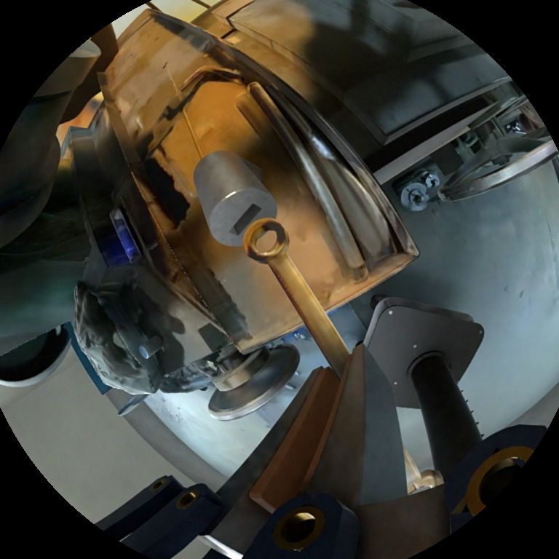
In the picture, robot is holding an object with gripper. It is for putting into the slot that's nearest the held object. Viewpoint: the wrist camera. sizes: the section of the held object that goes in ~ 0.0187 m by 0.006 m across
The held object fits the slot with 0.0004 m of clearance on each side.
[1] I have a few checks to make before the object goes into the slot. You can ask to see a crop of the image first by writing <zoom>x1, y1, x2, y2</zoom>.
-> <zoom>150, 120, 370, 340</zoom>
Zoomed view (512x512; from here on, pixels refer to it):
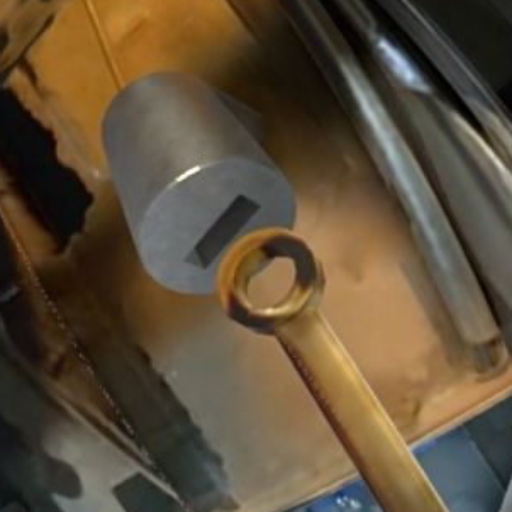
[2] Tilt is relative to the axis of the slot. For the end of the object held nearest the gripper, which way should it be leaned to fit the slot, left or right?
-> left
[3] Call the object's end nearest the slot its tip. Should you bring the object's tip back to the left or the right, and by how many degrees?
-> The right, 2°
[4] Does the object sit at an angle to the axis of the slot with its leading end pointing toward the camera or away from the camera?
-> toward
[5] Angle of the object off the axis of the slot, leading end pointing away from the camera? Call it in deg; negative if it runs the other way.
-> -11
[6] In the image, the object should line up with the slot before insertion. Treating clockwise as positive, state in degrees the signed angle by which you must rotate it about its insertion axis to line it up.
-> -14°
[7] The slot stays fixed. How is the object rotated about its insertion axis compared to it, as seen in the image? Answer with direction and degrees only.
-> clockwise 14 degrees
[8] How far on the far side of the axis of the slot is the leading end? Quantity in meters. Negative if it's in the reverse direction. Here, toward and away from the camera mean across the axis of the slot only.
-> -0.0057
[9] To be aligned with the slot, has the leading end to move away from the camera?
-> yes
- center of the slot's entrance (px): (221, 233)
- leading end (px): (246, 245)
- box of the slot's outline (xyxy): [182, 193, 261, 269]
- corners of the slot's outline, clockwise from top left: (239, 193), (261, 206), (205, 269), (182, 260)
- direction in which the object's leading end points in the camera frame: [-0.50, -0.81, 0.31]
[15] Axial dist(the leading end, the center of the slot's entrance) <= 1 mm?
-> no
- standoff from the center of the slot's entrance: 0.0127 m
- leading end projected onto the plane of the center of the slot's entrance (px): (224, 208)
